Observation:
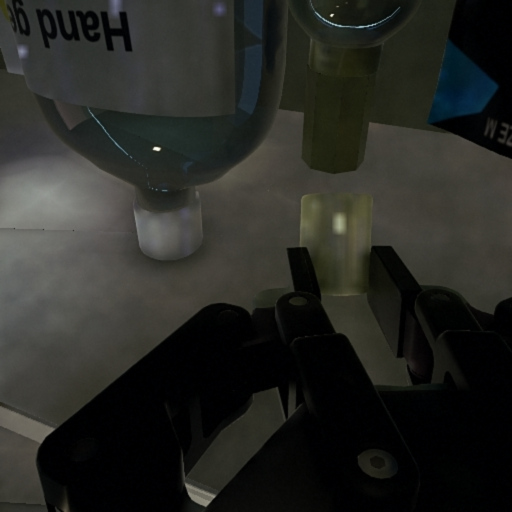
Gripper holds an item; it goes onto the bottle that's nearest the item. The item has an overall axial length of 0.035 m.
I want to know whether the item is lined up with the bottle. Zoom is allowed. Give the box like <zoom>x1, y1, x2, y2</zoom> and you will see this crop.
<zoom>220, 120, 430, 330</zoom>
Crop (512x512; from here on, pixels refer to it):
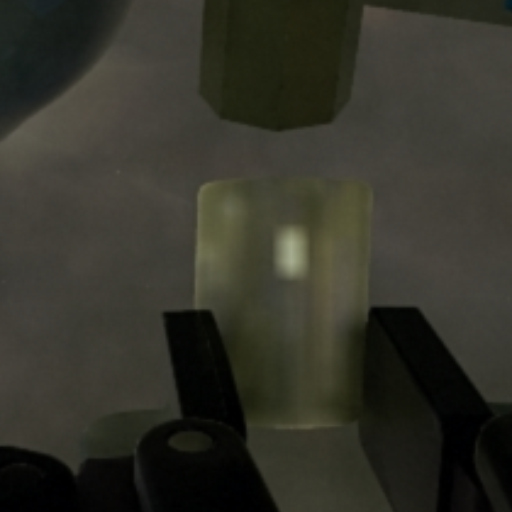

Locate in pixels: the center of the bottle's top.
x=274, y=96

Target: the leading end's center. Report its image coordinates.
x=284, y=183

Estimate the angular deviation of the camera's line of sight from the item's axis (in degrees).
86 degrees

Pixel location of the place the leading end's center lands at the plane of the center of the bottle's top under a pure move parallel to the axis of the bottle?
x=293, y=97

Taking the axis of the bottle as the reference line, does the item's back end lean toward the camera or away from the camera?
toward

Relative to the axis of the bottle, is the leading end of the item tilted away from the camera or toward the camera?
away
